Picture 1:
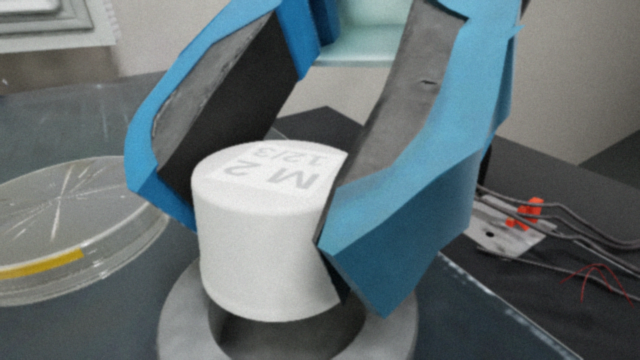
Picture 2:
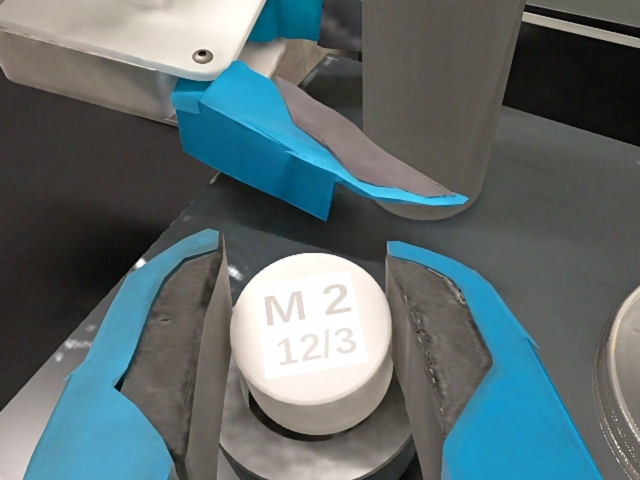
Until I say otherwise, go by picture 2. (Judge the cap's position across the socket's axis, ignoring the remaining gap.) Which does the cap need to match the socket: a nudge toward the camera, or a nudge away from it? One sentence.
It needs a nudge away from the camera.

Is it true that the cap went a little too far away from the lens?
No

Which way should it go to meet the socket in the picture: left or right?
Left

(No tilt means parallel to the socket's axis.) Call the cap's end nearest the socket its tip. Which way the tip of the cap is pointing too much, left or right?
It points too much to the right.

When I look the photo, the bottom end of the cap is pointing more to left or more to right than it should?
right

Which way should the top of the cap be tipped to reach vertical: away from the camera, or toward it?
away
